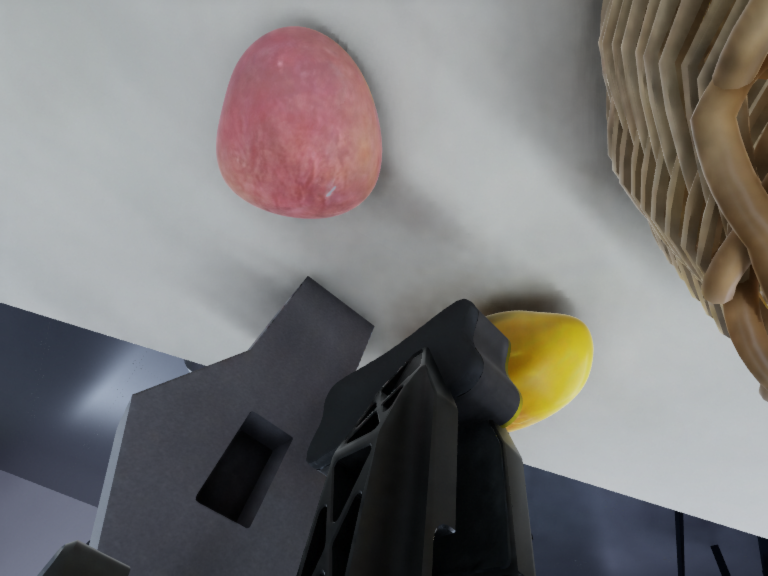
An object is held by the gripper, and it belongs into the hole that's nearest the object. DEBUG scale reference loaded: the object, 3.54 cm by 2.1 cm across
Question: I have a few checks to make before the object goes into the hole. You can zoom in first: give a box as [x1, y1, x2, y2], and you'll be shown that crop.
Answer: [120, 166, 530, 576]
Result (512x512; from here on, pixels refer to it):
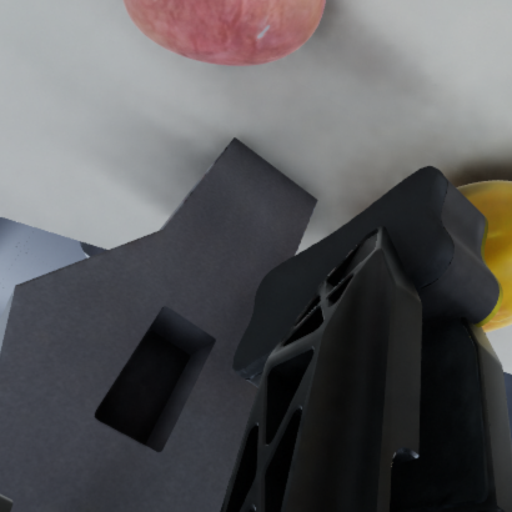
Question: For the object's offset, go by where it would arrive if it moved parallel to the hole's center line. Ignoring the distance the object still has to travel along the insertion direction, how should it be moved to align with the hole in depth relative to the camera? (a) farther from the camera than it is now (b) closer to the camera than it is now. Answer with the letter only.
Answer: b
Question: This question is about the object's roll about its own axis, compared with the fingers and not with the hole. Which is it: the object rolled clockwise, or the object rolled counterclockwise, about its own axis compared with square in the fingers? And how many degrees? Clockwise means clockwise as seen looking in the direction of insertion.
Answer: counterclockwise, 0.5°
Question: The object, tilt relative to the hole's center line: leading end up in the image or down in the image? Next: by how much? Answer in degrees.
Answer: down, 0.3°
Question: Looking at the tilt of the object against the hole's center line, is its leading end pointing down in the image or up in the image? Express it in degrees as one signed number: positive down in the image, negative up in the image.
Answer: 0.3
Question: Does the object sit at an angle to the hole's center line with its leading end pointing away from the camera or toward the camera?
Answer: toward
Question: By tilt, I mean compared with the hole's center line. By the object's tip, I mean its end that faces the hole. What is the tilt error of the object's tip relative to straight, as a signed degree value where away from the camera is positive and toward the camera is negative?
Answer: -10.8°
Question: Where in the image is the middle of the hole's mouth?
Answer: (161, 372)
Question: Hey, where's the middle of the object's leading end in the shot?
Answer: (269, 339)
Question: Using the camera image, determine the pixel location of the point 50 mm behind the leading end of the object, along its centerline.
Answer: (399, 264)
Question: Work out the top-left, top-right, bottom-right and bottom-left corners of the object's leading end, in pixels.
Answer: (258, 281), (304, 316), (283, 406), (226, 368)
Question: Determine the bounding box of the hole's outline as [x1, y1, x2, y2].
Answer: [92, 304, 218, 455]
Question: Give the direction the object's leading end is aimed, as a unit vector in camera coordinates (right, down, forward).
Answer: [-0.69, 0.55, 0.47]
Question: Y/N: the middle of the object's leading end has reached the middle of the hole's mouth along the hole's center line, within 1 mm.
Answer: no
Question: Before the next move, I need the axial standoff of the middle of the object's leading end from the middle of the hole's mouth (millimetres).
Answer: 33.1 mm
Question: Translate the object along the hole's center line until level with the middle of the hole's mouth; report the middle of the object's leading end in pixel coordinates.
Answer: (220, 366)
